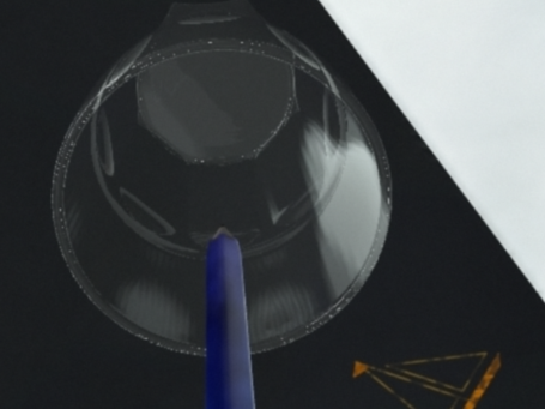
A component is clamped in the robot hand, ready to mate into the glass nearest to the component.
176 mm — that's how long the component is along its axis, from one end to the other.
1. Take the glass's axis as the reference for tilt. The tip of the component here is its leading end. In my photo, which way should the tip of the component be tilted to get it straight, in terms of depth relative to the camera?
Toward the camera

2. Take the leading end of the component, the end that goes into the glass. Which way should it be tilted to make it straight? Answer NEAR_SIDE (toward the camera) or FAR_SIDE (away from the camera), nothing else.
NEAR_SIDE

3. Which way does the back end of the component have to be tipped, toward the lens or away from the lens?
Away from the lens

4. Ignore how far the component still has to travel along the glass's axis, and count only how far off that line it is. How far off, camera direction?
3 mm too far from the camera.
